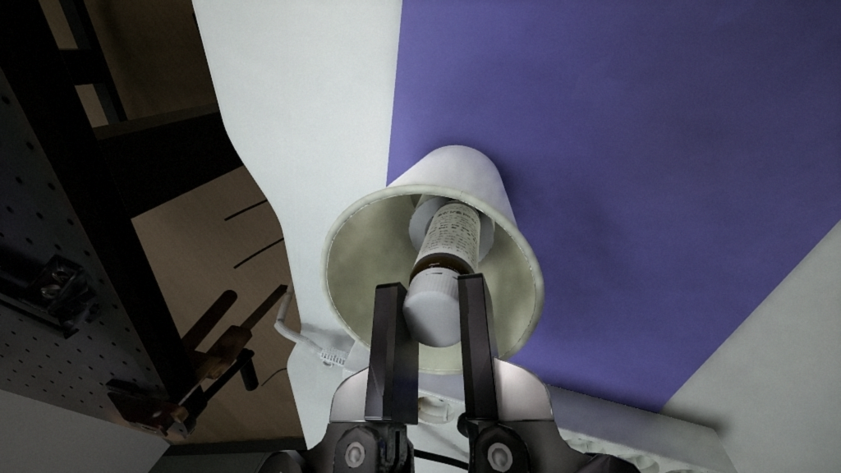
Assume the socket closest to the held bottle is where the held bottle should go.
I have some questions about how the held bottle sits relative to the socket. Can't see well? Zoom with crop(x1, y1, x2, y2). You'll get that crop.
crop(320, 110, 590, 380)
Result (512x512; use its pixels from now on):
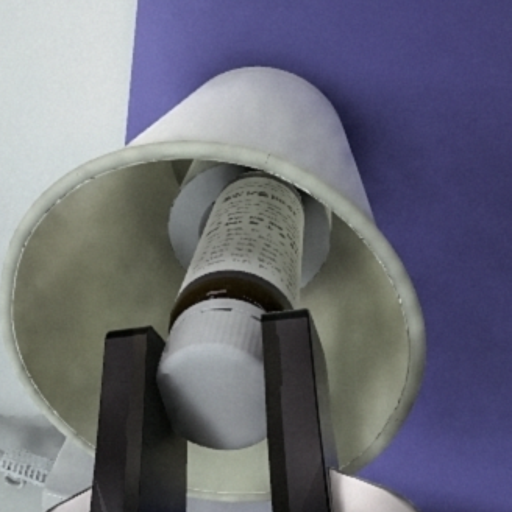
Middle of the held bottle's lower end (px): (259, 211)
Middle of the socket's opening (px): (247, 236)
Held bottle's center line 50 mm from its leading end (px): (236, 305)
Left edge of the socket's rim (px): (199, 225)
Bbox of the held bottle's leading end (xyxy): [216, 169, 303, 250]
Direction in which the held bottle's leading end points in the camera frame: [0.19, -0.42, 0.89]
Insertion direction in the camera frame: [0.20, -0.50, 0.84]
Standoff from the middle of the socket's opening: 3.2 mm
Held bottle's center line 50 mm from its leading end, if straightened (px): (233, 324)
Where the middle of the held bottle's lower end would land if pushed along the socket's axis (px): (260, 205)
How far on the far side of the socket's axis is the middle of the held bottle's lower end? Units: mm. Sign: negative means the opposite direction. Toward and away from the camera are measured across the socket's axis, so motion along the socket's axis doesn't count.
-10.6
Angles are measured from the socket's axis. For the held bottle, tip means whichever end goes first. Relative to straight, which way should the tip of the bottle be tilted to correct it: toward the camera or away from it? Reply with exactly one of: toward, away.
toward
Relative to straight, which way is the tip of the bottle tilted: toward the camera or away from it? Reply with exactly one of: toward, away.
away
